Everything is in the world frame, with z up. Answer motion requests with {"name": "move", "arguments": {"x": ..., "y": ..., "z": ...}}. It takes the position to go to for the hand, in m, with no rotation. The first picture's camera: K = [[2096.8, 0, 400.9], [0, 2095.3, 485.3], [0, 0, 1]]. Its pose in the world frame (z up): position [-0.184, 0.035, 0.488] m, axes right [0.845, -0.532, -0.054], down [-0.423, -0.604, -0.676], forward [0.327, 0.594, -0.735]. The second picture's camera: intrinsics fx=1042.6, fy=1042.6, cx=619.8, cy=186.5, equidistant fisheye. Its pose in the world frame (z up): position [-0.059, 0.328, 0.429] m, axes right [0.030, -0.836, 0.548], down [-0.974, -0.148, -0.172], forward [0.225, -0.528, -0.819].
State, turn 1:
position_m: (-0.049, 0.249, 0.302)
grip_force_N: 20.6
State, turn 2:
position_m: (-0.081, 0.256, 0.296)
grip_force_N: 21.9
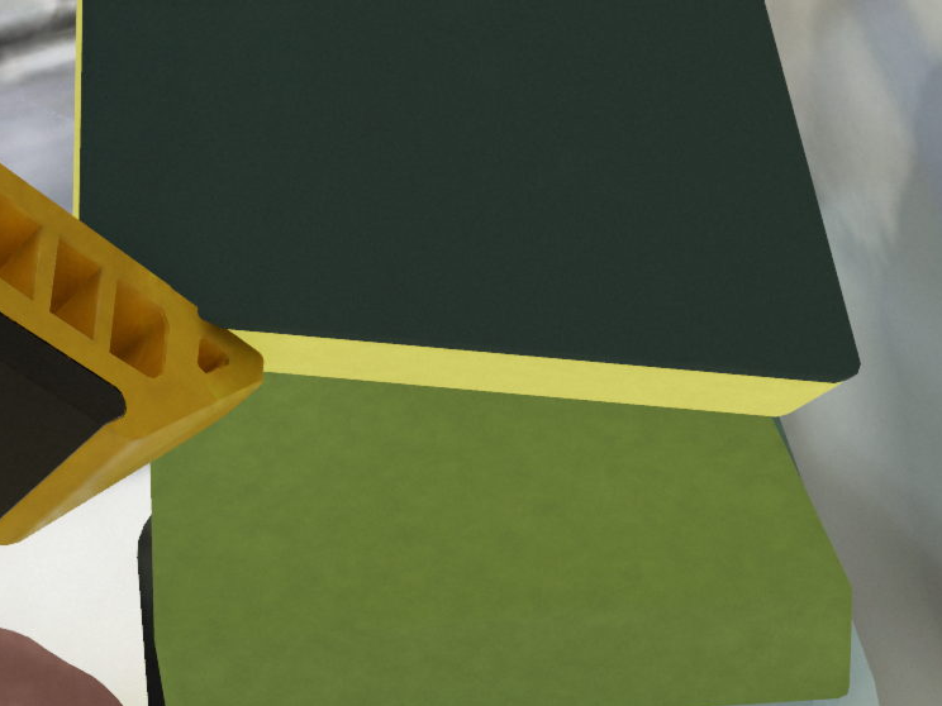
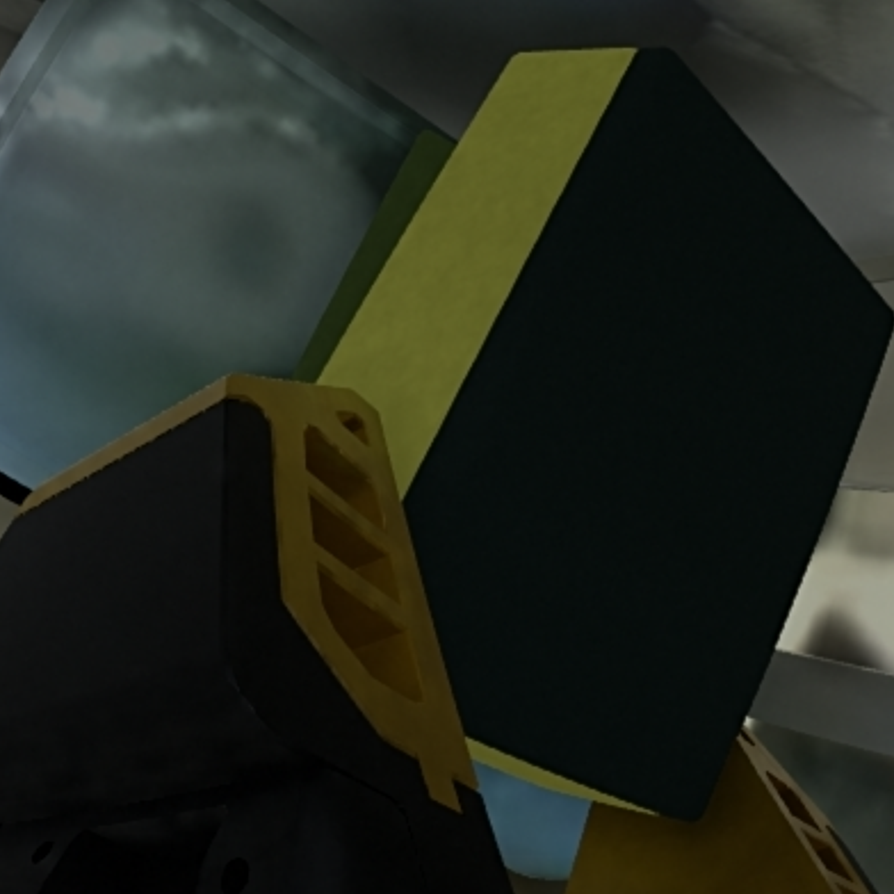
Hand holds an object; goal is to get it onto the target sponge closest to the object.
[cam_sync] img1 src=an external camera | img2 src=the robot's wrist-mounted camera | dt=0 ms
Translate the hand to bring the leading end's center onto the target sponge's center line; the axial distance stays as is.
{"name": "move", "arguments": {"x": -0.081, "y": 0.245, "z": 0.296}}
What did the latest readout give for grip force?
21.9 N
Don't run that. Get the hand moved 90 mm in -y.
{"name": "move", "arguments": {"x": -0.081, "y": 0.166, "z": 0.296}}
